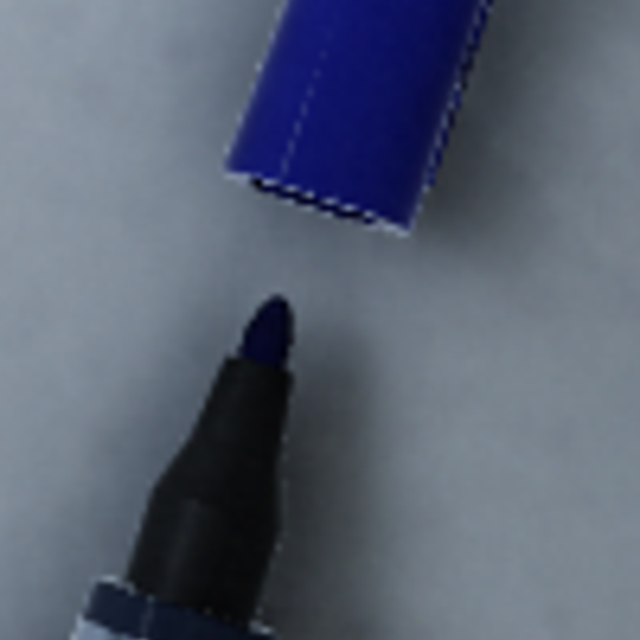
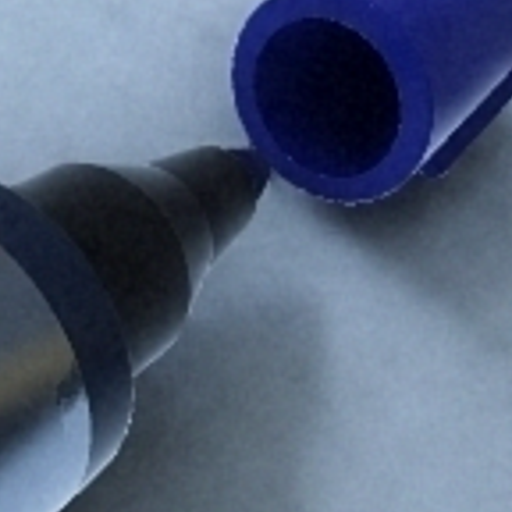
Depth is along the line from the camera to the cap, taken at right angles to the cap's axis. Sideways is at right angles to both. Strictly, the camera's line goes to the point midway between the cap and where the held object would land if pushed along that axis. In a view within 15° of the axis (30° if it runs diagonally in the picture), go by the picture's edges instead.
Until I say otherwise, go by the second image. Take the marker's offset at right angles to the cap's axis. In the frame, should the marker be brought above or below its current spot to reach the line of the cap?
Above
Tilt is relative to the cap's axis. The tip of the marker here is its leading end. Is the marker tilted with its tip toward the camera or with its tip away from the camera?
It's tilted 7.4° with its tip away from the camera.
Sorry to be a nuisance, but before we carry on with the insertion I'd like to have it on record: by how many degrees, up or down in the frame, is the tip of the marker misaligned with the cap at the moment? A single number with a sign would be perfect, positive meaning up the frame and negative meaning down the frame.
-2.4°
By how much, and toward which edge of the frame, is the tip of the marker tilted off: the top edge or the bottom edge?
2.4° toward the bottom edge
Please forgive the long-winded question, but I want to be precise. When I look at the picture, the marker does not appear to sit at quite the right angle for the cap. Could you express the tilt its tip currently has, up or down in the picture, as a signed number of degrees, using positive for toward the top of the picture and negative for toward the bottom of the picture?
-2.4°
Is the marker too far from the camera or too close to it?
Too far from the camera, by 1.5 mm.
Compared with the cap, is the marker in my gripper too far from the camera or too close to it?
It's too far from the camera.
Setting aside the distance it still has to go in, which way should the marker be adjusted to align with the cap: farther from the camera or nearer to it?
Nearer
